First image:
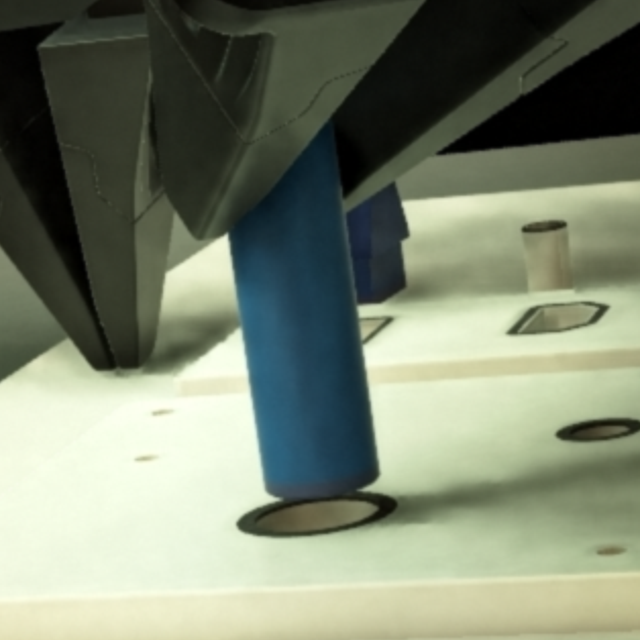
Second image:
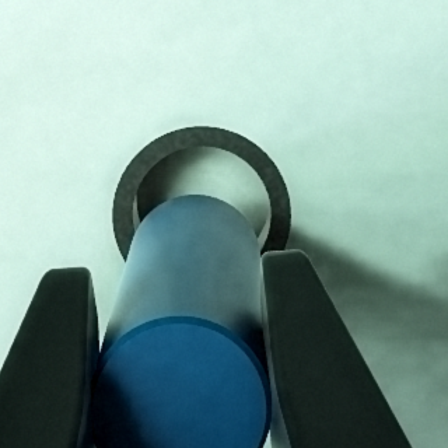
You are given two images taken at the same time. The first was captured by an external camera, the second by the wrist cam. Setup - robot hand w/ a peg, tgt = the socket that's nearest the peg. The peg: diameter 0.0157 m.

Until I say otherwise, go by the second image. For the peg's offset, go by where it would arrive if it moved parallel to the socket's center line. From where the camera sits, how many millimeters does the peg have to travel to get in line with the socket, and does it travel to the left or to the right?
0.7 mm, to the right

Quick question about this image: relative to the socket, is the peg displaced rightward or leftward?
It's displaced leftward.

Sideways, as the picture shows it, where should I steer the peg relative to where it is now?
Further right

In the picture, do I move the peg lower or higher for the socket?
Move it higher in the picture.

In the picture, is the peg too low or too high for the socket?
It's too low in the picture.
